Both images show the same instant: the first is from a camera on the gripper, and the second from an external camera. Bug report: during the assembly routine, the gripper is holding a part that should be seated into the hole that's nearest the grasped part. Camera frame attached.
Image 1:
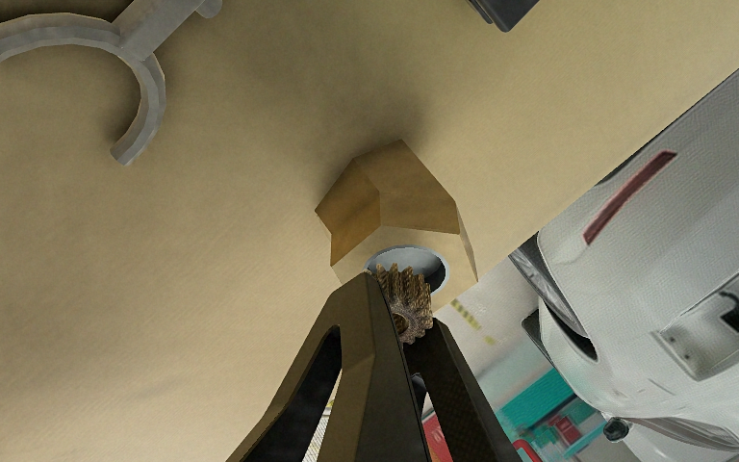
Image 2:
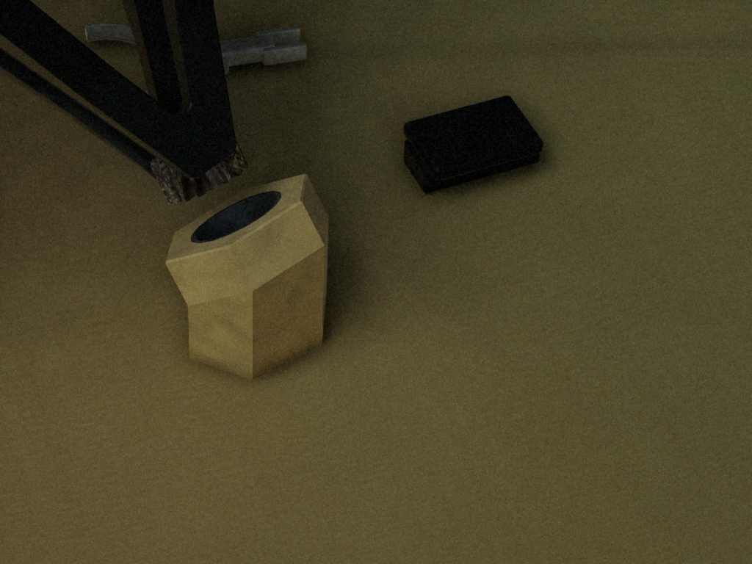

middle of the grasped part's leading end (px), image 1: [389, 292]
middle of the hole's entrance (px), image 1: [405, 275]
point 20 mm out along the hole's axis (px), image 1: [409, 336]
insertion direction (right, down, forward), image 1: [-0.01, -0.71, 0.71]
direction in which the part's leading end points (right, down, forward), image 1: [0.00, -0.64, 0.76]
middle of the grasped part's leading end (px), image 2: [208, 184]
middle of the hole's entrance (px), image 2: [235, 216]
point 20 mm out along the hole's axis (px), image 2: [197, 143]
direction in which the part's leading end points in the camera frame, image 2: [0.42, 0.88, 0.22]
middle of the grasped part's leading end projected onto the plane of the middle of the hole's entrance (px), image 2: [224, 216]
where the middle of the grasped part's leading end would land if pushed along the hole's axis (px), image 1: [388, 267]
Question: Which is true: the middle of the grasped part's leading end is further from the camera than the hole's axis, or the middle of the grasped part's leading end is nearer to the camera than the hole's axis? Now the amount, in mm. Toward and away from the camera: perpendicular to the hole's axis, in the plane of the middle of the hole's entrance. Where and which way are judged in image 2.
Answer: further, 5 mm
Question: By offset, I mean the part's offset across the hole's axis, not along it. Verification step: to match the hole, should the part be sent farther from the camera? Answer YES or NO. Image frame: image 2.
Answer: NO
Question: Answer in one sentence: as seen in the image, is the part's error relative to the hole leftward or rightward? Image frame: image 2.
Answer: Its error is leftward.
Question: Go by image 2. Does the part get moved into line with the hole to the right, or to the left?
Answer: right
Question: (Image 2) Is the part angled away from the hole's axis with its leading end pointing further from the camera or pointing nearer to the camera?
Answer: nearer
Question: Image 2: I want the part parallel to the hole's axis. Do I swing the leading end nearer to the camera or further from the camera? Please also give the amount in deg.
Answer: further, 5°
